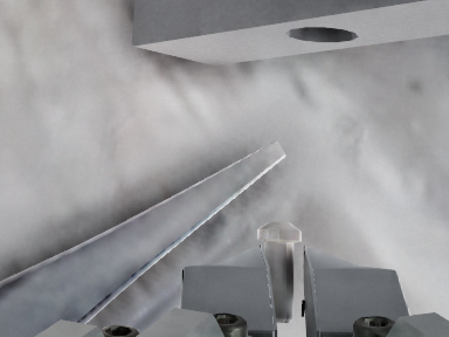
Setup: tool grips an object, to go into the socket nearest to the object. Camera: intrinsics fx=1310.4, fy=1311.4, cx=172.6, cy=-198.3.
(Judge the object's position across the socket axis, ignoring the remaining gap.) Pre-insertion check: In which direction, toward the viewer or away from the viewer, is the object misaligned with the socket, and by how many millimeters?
Toward the viewer, 2.7 mm
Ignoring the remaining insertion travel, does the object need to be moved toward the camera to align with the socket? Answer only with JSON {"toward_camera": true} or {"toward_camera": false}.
{"toward_camera": false}
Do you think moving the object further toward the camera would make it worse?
Yes
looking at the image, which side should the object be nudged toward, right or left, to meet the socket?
right
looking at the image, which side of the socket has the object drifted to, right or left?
left
